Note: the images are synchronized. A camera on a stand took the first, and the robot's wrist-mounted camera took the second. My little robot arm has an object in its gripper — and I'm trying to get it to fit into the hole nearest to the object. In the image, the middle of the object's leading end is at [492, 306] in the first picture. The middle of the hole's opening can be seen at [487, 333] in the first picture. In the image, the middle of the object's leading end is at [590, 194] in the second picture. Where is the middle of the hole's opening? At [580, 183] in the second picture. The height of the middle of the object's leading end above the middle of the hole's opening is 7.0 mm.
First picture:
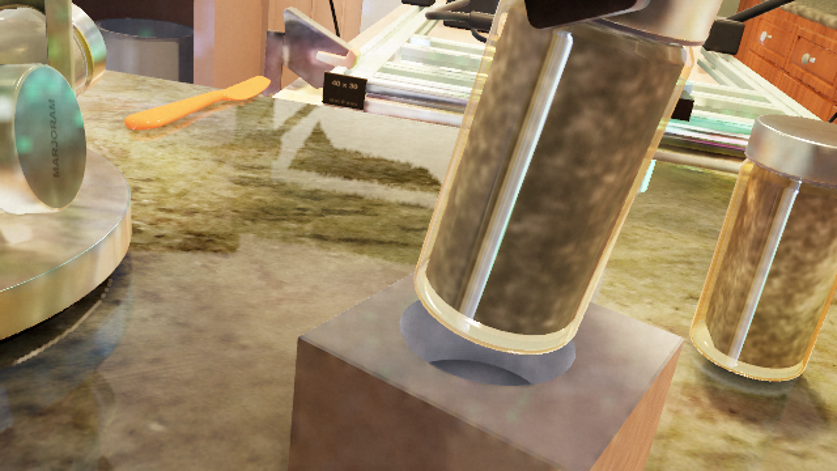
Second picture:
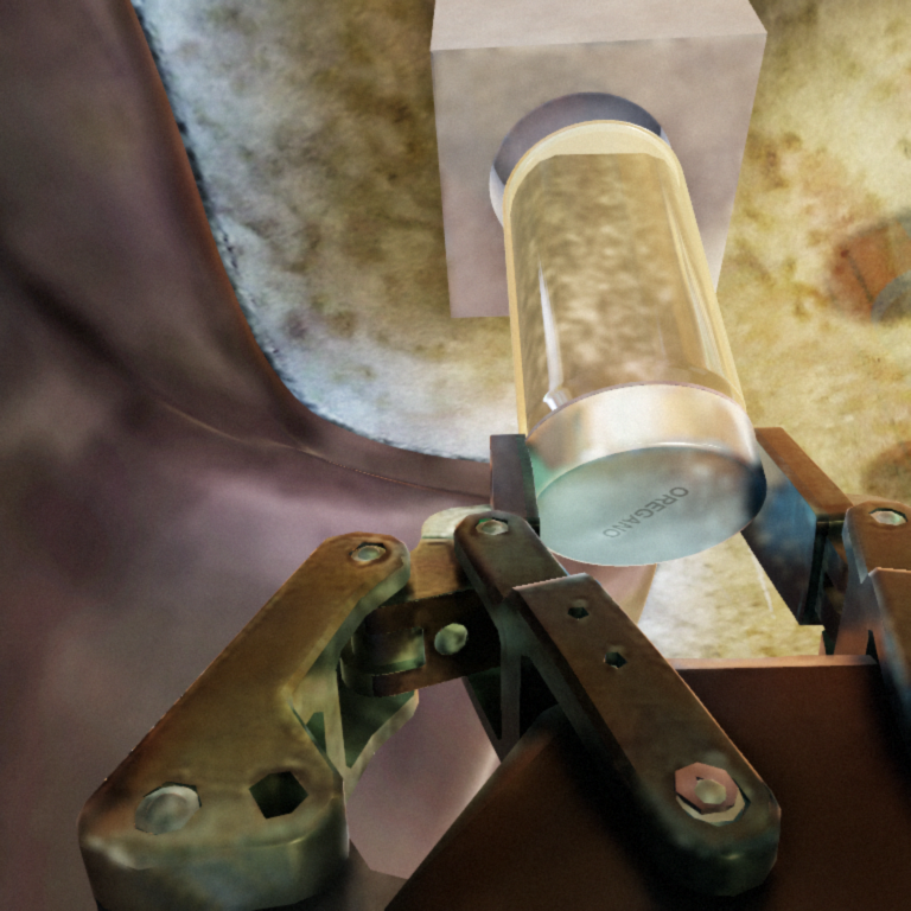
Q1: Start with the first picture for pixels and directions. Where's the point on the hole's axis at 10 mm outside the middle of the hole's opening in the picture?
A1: [493, 300]

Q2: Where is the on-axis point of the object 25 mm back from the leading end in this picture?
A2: [523, 223]

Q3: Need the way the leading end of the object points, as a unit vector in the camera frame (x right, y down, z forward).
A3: [-0.26, 0.86, 0.44]

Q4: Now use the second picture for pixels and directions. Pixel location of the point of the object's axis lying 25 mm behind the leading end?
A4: [602, 264]

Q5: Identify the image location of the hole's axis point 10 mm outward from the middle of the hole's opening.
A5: [583, 203]

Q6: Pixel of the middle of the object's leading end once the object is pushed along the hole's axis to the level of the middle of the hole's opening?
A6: [588, 179]

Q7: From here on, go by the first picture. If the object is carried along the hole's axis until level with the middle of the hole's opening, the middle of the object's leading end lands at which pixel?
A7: [488, 329]

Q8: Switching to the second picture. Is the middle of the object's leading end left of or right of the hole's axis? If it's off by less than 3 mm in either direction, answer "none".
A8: none

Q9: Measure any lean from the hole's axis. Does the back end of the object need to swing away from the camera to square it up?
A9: No

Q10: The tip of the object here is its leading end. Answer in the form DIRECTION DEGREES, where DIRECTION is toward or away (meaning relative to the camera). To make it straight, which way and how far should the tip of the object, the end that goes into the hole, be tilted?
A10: away 9

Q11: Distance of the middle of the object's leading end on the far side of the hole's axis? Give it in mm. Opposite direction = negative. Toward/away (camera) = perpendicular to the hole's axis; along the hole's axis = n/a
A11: 0

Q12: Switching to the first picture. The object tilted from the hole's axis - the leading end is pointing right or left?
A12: Left
